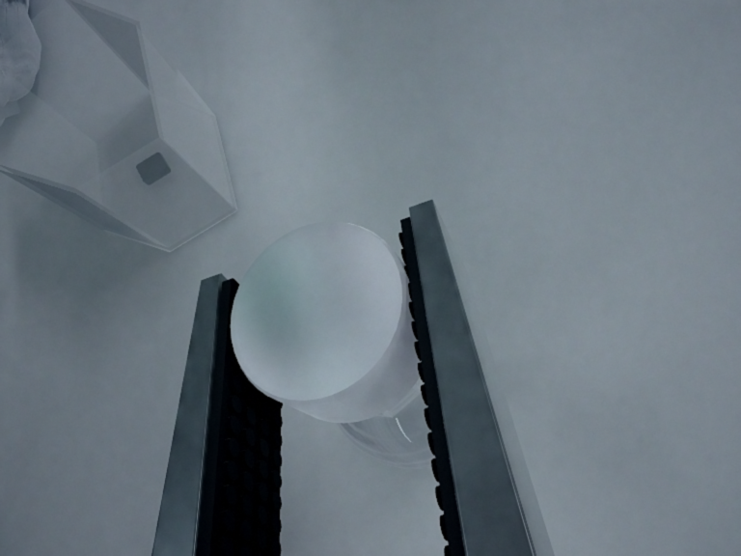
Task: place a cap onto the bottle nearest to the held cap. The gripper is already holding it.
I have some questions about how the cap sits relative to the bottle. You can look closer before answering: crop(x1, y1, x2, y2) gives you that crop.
crop(190, 180, 530, 520)
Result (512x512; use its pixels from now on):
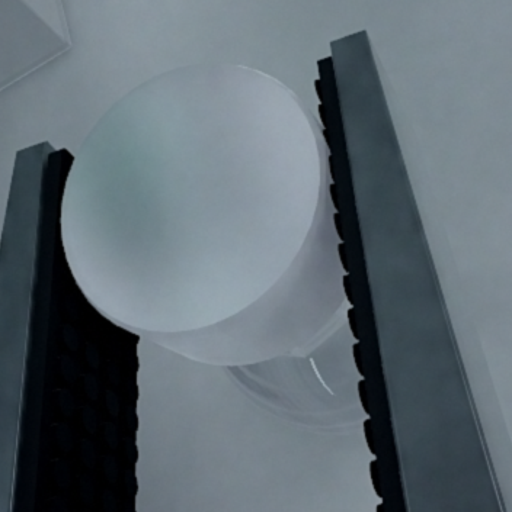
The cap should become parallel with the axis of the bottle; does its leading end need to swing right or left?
left
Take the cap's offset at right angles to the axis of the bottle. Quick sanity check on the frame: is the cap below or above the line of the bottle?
Below
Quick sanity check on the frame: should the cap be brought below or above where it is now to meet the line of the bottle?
Above
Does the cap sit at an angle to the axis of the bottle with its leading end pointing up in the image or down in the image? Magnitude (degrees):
down, 8.7°
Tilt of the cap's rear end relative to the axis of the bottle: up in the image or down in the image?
up
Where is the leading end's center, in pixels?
x=246, y=239
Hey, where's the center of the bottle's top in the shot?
x=267, y=274
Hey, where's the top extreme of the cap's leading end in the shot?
x=254, y=122
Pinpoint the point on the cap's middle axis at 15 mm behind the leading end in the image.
x=197, y=200
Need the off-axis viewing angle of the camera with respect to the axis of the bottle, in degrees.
12.0°
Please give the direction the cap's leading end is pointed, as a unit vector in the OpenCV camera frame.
[0.35, 0.38, 0.86]
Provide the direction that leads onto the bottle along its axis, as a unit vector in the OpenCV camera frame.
[0.16, 0.25, 0.96]
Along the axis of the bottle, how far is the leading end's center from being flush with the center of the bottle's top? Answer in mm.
Unclear from nearly end-on: about 27 to 45 mm. A look from the side would help.
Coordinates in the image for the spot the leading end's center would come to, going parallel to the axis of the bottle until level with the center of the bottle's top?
x=293, y=278
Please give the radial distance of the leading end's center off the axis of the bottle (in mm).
4 mm
